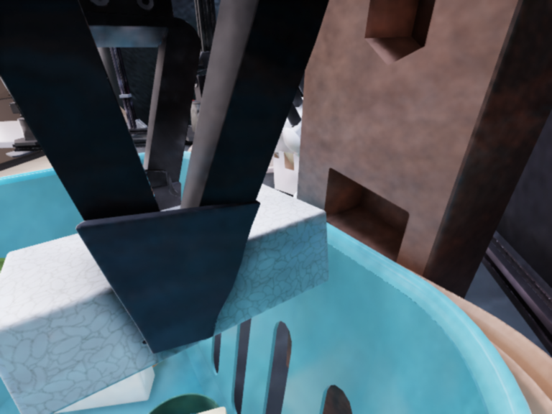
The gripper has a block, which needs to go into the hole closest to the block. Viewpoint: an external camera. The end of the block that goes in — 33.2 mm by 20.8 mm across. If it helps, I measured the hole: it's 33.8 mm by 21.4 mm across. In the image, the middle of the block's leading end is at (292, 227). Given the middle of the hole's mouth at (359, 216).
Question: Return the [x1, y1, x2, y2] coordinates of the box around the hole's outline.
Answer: [323, 166, 410, 271]
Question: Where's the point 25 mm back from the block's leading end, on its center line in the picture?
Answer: (214, 255)
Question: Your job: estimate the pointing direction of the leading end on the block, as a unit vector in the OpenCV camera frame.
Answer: [0.85, -0.27, 0.46]
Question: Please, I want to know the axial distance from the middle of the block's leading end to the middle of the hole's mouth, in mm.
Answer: 23.8
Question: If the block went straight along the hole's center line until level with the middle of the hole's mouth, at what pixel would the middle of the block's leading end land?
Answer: (352, 205)
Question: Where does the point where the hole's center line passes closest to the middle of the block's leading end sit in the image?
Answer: (300, 239)
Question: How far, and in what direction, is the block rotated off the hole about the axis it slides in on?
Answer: 12 degrees counterclockwise
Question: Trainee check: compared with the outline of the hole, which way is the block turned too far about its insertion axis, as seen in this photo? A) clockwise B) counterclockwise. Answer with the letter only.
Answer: B
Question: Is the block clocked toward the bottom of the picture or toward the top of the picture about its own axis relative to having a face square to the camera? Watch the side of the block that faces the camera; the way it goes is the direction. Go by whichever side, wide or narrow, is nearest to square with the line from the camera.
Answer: Down
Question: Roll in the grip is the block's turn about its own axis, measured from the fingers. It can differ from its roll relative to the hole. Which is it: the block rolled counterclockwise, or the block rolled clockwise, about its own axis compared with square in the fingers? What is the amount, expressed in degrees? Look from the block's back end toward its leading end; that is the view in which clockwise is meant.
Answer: 9° clockwise
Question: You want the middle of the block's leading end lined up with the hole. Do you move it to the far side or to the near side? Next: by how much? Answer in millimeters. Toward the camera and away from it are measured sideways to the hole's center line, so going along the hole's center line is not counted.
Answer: 1.6 mm to the near side
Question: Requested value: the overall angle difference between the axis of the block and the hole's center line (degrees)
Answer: 0
